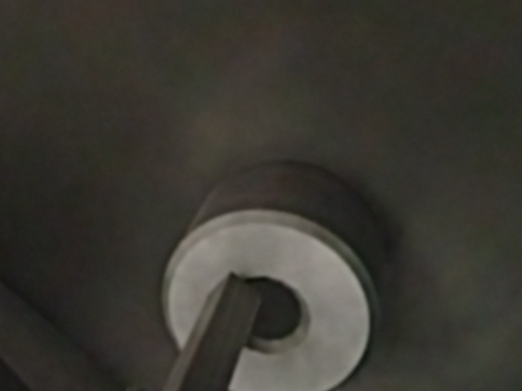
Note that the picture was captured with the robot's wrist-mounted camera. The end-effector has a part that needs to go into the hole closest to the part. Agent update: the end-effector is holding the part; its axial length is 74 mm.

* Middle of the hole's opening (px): [266, 315]
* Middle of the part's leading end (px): [235, 294]
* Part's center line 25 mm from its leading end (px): [203, 370]
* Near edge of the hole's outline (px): [278, 281]
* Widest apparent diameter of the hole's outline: 84 px
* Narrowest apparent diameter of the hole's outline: 71 px
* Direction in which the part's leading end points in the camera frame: [0.24, -0.35, 0.91]
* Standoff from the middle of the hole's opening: 1.7 mm
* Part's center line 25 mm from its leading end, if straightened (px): [205, 367]
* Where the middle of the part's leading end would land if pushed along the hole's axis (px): [237, 289]
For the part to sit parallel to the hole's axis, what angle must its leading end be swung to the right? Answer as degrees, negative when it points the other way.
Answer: 0
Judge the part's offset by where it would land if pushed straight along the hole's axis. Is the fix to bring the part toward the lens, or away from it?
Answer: Away from the lens, 3.3 mm.
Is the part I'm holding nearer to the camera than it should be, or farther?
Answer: It's nearer than it should be.
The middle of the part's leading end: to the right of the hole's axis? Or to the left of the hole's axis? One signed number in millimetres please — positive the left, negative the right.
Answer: +7.1
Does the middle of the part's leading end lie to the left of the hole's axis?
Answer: Yes
